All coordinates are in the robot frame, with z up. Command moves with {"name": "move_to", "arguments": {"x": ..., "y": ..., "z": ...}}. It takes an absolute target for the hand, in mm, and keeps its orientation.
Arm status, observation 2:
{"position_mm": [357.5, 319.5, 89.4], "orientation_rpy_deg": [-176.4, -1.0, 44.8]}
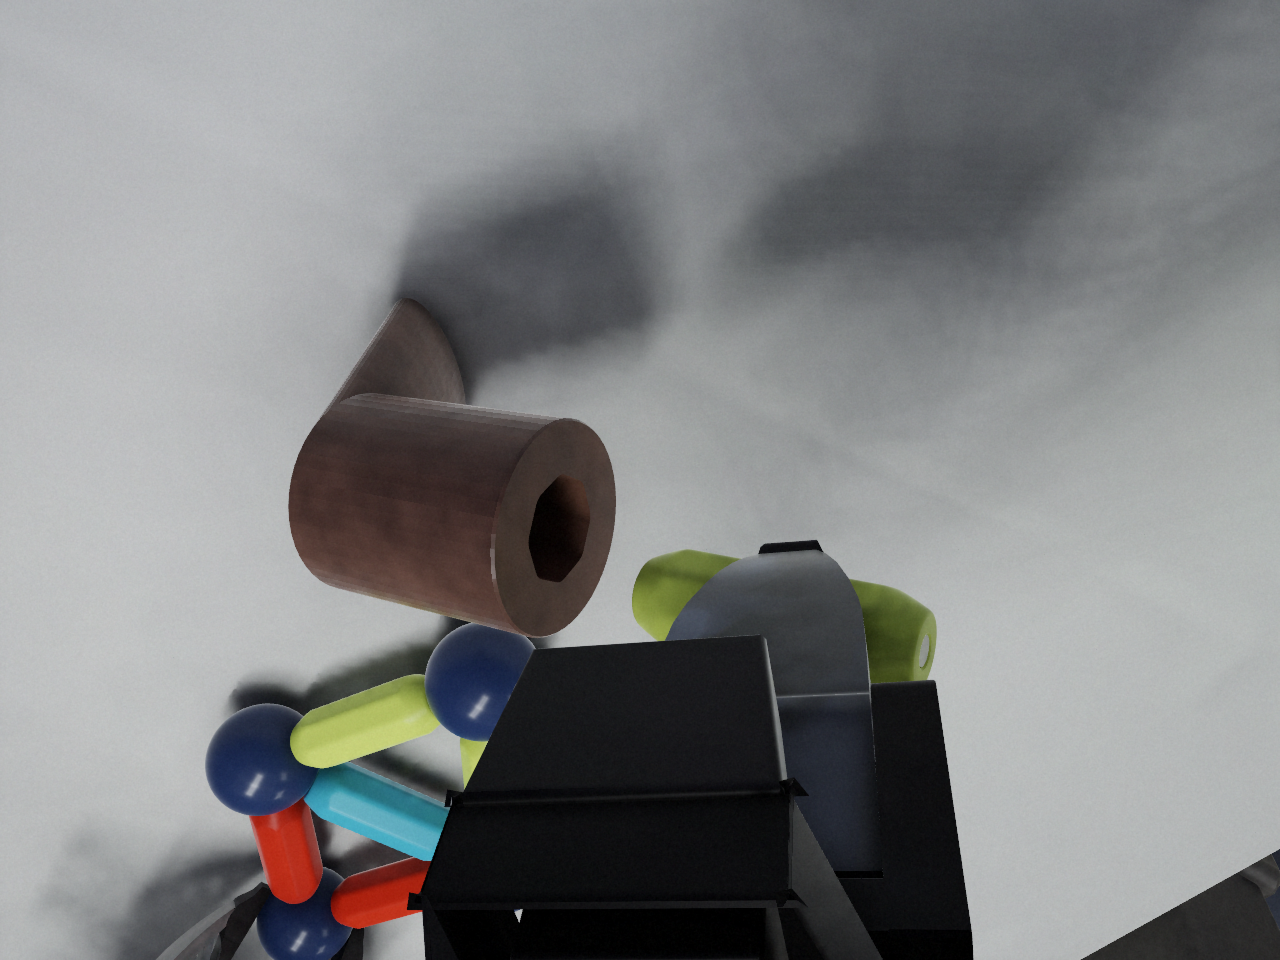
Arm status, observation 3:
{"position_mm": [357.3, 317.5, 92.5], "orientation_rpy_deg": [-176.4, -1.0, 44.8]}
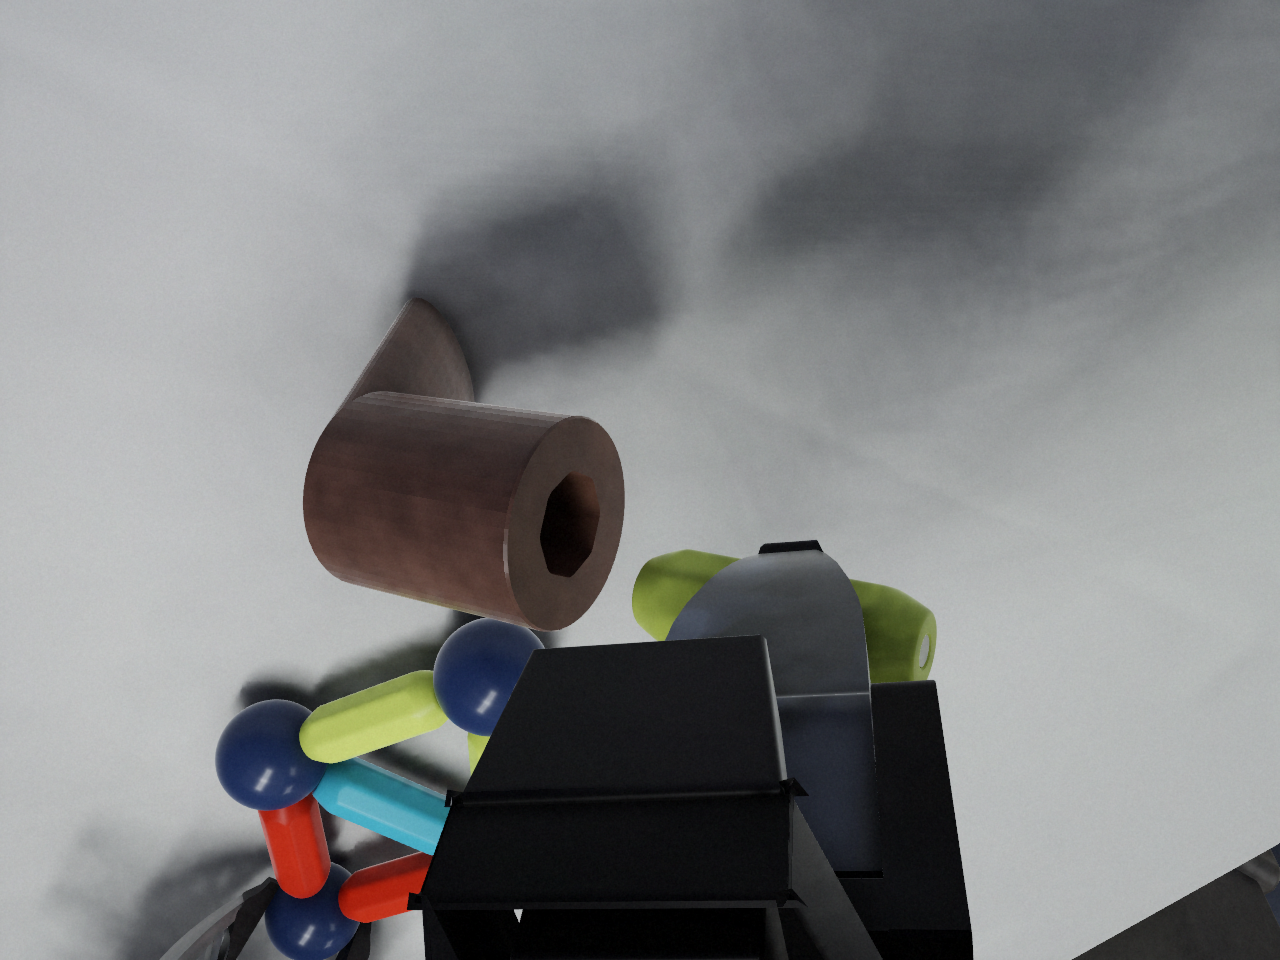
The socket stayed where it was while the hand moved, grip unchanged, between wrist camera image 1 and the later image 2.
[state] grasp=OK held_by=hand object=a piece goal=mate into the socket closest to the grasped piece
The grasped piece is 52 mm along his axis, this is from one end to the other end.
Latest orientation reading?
[-176.4, -1.0, 44.8]
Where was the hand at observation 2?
[357.5, 319.5, 89.4]
